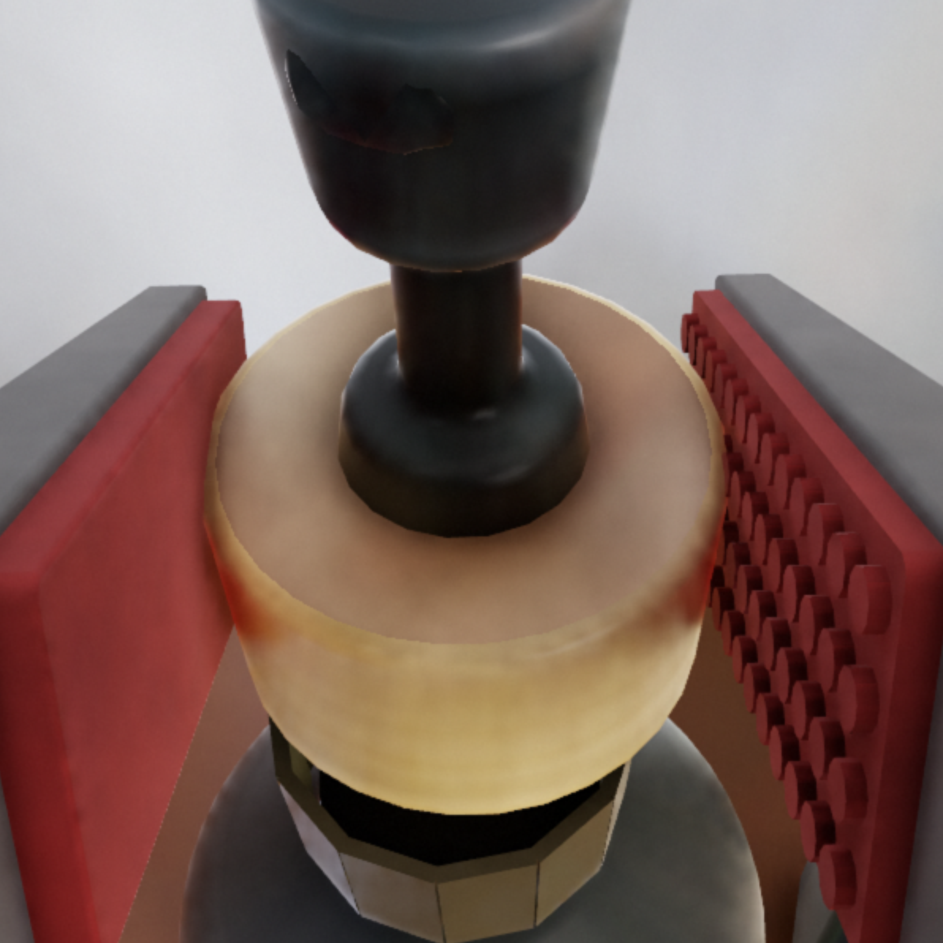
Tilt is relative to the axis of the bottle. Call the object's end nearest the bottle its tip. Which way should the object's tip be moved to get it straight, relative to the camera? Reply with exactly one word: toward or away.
away

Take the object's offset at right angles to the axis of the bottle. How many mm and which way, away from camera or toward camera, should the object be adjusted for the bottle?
5.1 mm toward the camera.

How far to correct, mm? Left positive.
2.1 mm

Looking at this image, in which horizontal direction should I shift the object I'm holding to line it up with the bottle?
To the left.
